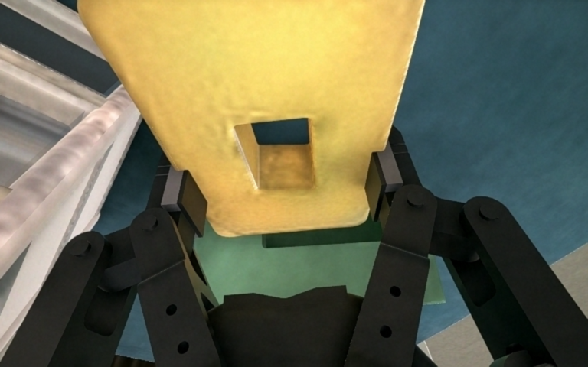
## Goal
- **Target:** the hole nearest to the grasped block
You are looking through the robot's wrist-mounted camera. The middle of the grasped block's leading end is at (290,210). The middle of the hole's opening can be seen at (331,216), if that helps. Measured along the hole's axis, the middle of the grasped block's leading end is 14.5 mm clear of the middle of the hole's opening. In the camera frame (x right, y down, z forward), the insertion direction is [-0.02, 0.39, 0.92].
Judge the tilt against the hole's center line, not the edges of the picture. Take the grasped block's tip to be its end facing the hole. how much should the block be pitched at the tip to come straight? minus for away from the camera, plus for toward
-10°
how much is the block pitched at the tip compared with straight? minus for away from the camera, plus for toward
+10°
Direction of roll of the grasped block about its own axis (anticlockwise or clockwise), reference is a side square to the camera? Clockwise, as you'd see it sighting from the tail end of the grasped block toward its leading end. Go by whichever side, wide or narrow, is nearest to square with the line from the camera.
clockwise
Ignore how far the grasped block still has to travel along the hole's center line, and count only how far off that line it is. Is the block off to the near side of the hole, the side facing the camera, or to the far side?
near
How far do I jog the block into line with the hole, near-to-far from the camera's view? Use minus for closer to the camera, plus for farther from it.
+7.0 mm
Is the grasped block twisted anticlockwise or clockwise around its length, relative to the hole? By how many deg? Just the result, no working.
0°
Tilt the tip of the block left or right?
Left
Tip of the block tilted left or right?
Right
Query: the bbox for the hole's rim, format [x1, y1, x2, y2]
[260, 187, 406, 248]
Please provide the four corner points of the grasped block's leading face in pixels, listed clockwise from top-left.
(228,196), (350,184), (359,227), (226,239)
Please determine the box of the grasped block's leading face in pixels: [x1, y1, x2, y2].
[226, 184, 359, 239]
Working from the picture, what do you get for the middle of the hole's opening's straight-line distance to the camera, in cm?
17.6 cm
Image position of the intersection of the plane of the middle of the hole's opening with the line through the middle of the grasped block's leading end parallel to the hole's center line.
(290,219)
